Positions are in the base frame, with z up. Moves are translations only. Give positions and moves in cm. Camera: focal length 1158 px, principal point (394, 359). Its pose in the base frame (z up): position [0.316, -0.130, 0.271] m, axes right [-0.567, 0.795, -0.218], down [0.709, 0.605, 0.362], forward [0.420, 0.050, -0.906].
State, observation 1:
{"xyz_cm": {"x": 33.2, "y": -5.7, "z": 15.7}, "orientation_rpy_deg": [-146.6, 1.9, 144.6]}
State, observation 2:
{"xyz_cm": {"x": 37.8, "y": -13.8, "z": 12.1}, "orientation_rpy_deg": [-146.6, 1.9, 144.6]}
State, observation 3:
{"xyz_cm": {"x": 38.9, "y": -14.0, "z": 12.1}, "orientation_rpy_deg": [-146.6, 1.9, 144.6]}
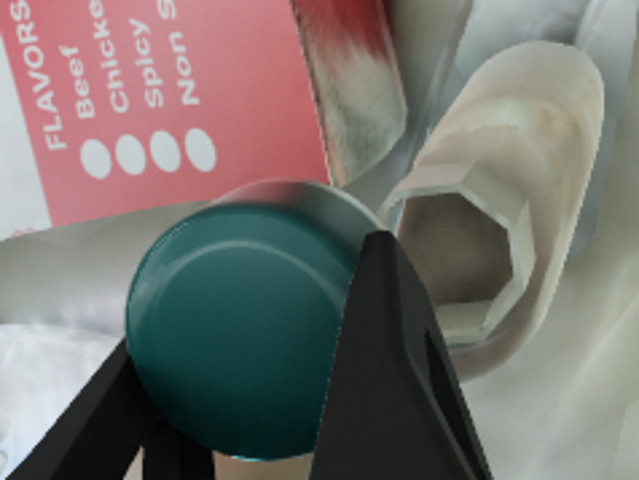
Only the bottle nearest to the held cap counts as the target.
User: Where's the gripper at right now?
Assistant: {"x": 38.9, "y": -14.0, "z": 12.1}
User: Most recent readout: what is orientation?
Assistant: [-146.6, 1.9, 144.6]
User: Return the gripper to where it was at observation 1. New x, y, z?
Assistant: {"x": 33.2, "y": -5.7, "z": 15.7}
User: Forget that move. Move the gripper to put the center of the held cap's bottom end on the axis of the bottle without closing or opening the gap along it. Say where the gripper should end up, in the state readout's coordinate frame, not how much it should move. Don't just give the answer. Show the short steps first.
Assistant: Now at {"x": 38.9, "y": -14.0, "z": 12.1}
Move by {"x": -0.7, "y": 1.5, "z": 0.0}
x: 38.9 - 0.7 = 38.2
y: -14.0 + 1.5 = -12.5
z: 12.1 + 0.0 = 12.1
Answer: {"x": 38.2, "y": -12.5, "z": 12.1}
